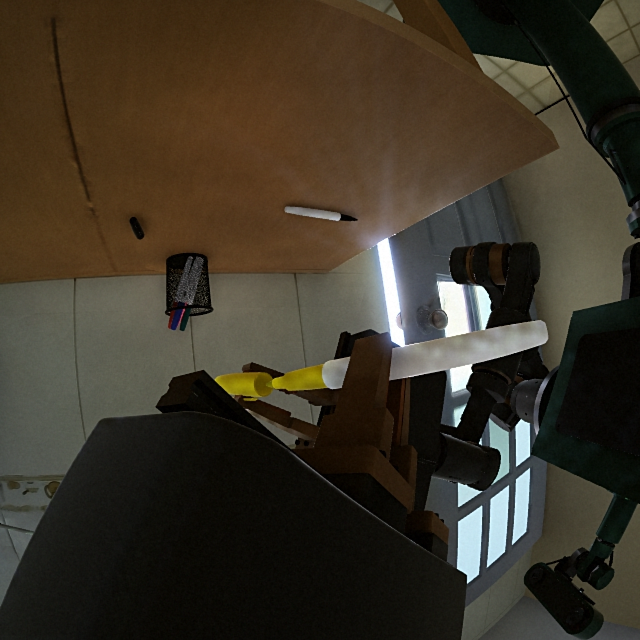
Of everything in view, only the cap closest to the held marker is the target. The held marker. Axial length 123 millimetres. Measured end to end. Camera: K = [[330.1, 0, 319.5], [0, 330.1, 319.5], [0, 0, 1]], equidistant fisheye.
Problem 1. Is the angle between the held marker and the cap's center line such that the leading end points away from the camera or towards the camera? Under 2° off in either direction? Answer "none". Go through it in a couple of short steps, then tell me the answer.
Leading end at (266, 384)
50 mm back along its center line: (358, 370)
If it were straight, that would be at (343, 384)
The difference has a component of 18.4 px away from the camera
At about 1.69 px/mm, that's 18.4 / 1.69 = 10.9 mm
Its back end leans asin(10.9 / 50) = 13° that way, so its leading end points towards the camera
Final answer: Towards
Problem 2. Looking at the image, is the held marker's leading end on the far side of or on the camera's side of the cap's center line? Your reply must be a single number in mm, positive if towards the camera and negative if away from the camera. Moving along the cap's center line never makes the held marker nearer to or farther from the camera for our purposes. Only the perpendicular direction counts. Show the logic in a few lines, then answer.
Leading end at (266, 384), cap at (264, 384)
Gap along the axis ≈ 15.3 mm
Pushed straight in, it lands at (249, 384)
Its miss has a component of 14.1 px towards the camera
Scale that way ≈ 1.58 px/mm
Offset = 14.1 / 1.58 = 8.9 mm
Final answer: 8.9
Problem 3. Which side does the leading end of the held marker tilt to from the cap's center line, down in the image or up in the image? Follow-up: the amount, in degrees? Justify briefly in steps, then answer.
Leading end at (266, 384)
50 mm back along its center line: (358, 370)
If it were straight, that would be at (343, 384)
The difference has a component of 14.6 px up in the image
At about 2.58 px/mm, that's 14.6 / 2.58 = 5.7 mm
Its back end leans asin(5.7 / 50) = 7° that way, so its leading end points down in the image
Final answer: 7° down
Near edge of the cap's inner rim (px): (254, 384)
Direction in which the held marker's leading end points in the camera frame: [-0.83, 0.23, 0.52]
